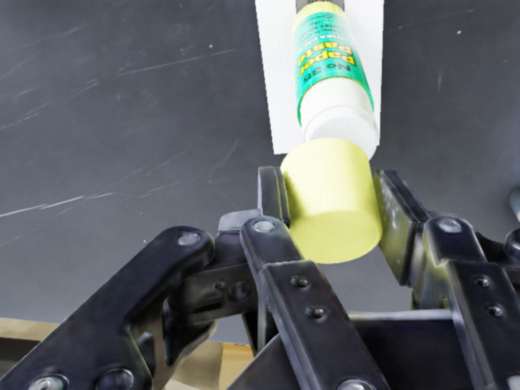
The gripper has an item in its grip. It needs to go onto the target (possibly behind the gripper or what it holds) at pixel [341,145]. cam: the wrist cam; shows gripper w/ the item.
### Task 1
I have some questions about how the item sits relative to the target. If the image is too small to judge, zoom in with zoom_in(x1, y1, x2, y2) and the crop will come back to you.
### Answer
zoom_in(220, 60, 430, 270)
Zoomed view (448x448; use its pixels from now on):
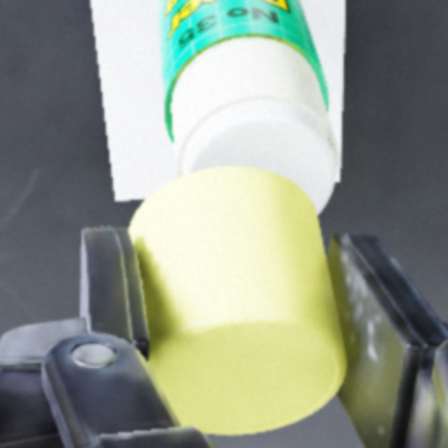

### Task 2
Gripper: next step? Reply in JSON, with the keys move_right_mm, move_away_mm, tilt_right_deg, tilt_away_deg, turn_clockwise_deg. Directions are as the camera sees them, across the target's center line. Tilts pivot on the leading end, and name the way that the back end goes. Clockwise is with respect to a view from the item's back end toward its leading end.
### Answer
{"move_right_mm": 7.2, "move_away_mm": -3.0, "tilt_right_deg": 0, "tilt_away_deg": -12, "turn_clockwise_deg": 0}

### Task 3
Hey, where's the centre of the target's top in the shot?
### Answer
(260, 183)

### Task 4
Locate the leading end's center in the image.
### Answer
(222, 233)

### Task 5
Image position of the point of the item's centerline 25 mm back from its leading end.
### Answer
(239, 359)

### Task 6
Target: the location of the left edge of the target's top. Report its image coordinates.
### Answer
(184, 195)

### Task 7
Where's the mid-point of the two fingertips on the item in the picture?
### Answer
(223, 288)

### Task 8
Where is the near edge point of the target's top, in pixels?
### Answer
(250, 117)

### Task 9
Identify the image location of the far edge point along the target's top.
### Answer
(268, 243)

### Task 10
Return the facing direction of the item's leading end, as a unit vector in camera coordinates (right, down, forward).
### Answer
[-0.02, -0.77, 0.64]

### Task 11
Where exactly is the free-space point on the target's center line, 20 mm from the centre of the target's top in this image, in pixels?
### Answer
(273, 256)

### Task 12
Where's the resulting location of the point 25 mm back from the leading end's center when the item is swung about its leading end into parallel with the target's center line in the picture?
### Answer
(235, 335)

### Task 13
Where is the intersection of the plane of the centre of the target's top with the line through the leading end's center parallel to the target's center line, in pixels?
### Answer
(218, 205)

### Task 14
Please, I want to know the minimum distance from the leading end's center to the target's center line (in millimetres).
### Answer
8 mm

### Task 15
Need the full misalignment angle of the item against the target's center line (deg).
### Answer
12 deg
